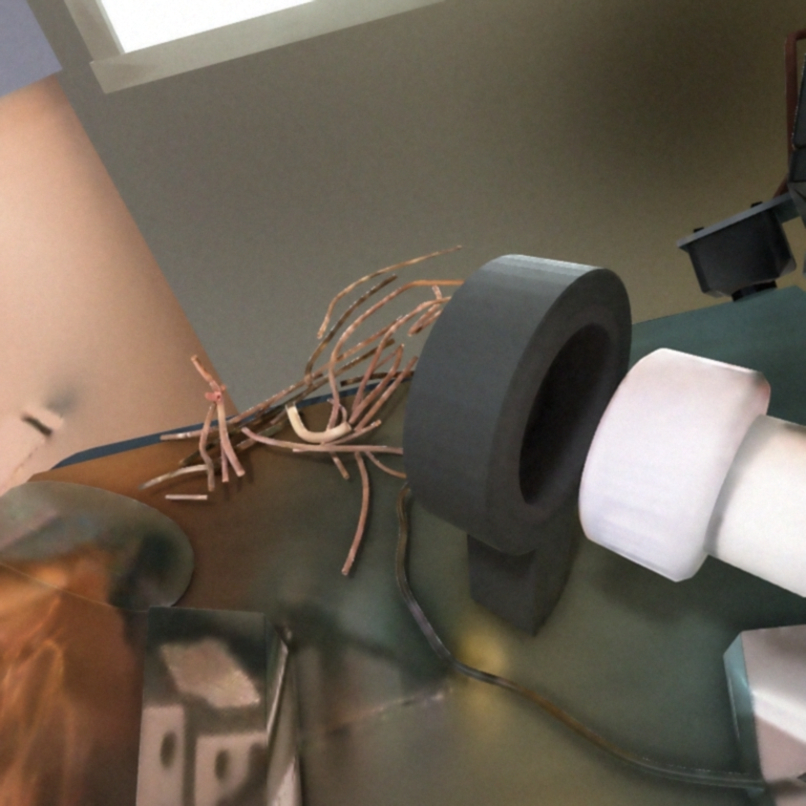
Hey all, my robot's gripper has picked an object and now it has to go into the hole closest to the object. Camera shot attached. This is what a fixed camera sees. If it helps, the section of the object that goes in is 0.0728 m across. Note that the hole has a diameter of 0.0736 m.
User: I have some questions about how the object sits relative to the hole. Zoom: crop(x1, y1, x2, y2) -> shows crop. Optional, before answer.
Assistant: crop(386, 240, 806, 660)
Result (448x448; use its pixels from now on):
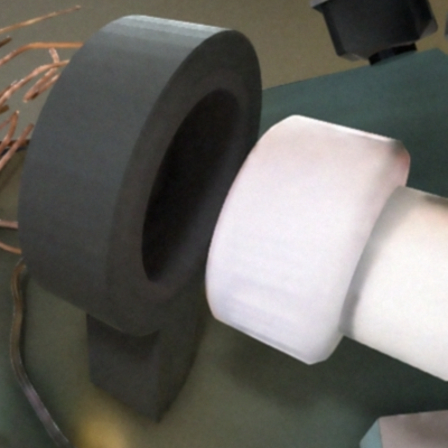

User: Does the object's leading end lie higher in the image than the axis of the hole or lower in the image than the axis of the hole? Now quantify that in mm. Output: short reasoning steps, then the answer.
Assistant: Leading end at [253, 217], hole at [196, 190]
Gap along the axis ≈ 21.1 mm
Pushed straight in, it lands at [195, 197]
Its miss has a component of 7.1 px toward the bottom of the picture
Scale that way ≈ 2.8 px/mm
Offset = 7.1 / 2.8 = 2.5 mm
Answer: Lower, 2.5 mm

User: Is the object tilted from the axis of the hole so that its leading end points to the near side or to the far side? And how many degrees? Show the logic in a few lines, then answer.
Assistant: If it were straight, the object would be seen about 75° from end-on
It's seen about 74° from end-on
Its tail end leans 75 - 74 = 1° to the near side, so its leading end points to the far side
Answer: Far side, 1°
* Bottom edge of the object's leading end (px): [216, 312]
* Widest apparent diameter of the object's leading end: 208 px
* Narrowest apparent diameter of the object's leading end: 60 px
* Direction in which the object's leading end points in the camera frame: [-0.73, -0.31, 0.60]
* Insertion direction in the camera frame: [-0.75, -0.29, 0.59]
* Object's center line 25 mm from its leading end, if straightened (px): [332, 244]
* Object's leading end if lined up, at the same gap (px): [254, 209]
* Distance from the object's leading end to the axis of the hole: 3.4 mm
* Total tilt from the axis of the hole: 1°
